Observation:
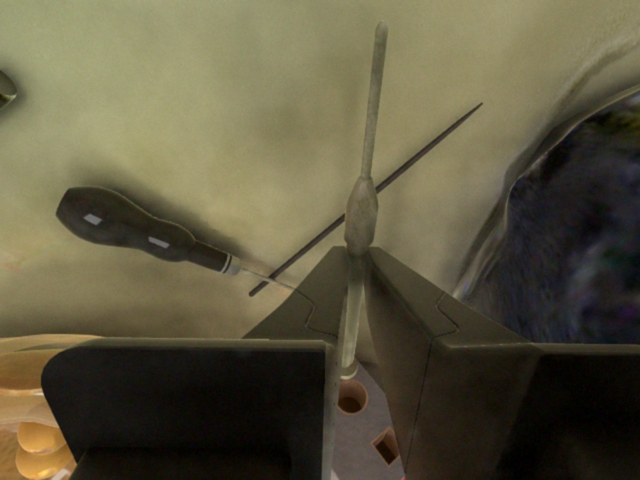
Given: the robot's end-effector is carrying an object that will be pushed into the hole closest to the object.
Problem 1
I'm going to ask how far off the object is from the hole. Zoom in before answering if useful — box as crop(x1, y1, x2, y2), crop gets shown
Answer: crop(260, 300, 400, 440)
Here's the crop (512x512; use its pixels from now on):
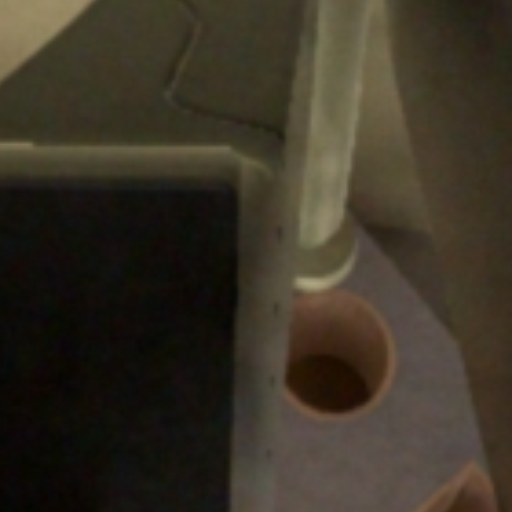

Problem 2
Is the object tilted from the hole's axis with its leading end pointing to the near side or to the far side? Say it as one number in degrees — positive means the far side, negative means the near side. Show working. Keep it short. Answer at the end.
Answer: Leading end at (306, 253)
30 mm back along its center line: (324, 91)
If it were straight, that would be at (319, 137)
The difference has a component of 48.9 px to the far side
At about 9.79 px/mm, that's 48.9 / 9.79 = 5.0 mm
Its rear end leans asin(5.0 / 30) = 10° that way, so its leading end points to the near side
Final answer: -10

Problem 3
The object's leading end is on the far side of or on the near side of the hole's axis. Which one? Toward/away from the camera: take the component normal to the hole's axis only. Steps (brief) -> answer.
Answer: Leading end at (306, 253), hole at (331, 352)
Gap along the axis ≈ 28.4 mm
Pushed straight in, it lands at (297, 334)
Its miss has a component of 11.5 px to the far side
Scale that way ≈ 8.15 px/mm
Offset = 11.5 / 8.15 = 1.4 mm
Final answer: Far side

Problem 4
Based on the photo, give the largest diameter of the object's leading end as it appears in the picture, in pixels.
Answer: 93

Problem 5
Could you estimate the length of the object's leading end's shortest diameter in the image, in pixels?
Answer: 84

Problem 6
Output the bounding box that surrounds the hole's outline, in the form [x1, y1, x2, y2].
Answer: [275, 295, 388, 413]

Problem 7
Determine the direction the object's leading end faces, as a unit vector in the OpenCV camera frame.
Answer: [-0.01, 0.76, 0.65]

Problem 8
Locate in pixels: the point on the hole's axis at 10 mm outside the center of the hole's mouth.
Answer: (336, 327)

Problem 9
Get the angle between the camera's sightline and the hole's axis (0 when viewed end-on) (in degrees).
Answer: 17

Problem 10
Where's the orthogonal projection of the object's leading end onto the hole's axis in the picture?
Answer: (346, 274)
